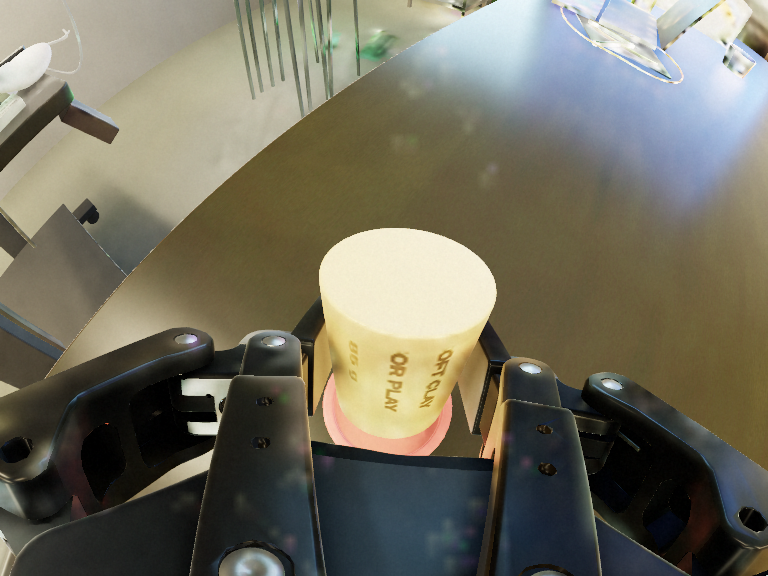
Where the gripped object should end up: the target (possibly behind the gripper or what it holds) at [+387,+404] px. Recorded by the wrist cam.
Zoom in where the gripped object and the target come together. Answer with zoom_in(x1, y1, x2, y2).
zoom_in(280, 280, 550, 550)
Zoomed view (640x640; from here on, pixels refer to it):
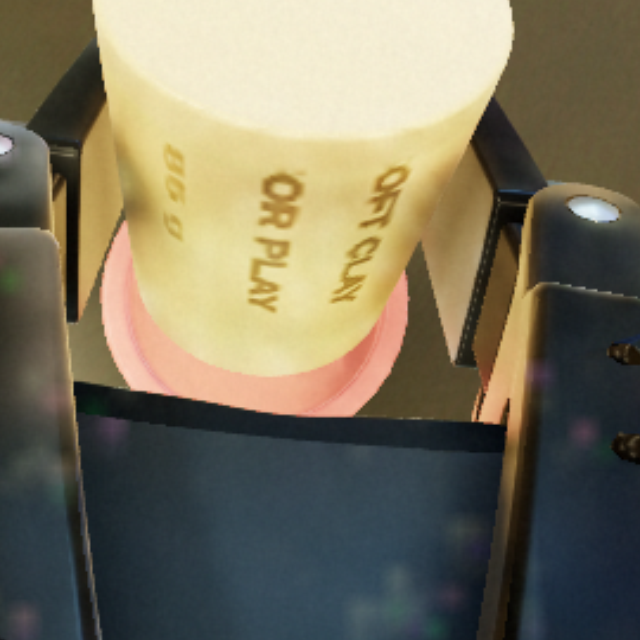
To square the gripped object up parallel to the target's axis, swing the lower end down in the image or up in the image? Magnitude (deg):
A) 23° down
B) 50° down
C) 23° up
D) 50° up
C
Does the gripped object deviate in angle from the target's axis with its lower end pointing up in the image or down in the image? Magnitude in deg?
23° down
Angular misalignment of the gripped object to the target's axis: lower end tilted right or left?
left
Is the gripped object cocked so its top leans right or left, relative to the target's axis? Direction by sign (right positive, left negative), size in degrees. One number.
3
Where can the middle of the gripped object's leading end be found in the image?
x=262, y=267
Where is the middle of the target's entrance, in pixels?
x=255, y=295
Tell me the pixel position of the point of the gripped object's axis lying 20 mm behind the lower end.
x=276, y=179
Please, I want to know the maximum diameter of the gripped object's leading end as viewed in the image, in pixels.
253
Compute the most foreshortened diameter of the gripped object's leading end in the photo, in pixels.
203
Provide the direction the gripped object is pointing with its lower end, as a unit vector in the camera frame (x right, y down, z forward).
[-0.08, 0.78, 0.63]
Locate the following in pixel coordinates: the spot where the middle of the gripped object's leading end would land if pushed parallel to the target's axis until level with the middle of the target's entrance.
x=256, y=297
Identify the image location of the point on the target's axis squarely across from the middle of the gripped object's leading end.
x=262, y=265
